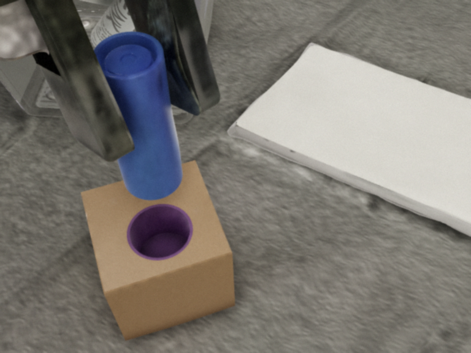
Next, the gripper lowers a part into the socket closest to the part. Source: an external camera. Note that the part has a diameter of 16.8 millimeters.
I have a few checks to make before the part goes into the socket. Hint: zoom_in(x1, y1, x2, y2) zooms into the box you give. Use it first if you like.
zoom_in(50, 0, 340, 290)
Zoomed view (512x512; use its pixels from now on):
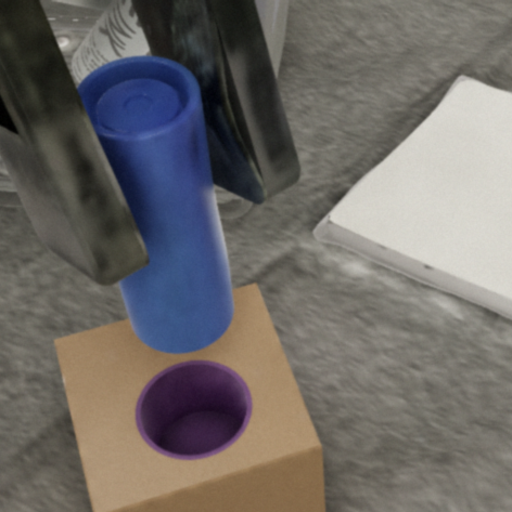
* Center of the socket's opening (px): (193, 408)
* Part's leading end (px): (182, 311)
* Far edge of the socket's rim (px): (184, 366)
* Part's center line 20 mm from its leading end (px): (164, 227)
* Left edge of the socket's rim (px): (141, 421)
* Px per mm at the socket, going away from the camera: 4.6
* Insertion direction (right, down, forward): [0.02, 0.61, 0.80]
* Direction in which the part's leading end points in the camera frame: [0.01, 0.61, 0.80]
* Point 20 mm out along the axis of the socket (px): (178, 344)
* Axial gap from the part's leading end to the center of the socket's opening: 2.84 cm
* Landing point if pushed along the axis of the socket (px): (203, 405)

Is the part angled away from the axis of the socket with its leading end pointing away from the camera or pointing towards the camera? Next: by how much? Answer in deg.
0 degrees

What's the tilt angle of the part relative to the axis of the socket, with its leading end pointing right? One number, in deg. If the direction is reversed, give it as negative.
0

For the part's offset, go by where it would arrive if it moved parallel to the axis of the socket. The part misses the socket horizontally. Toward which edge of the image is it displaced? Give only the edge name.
right
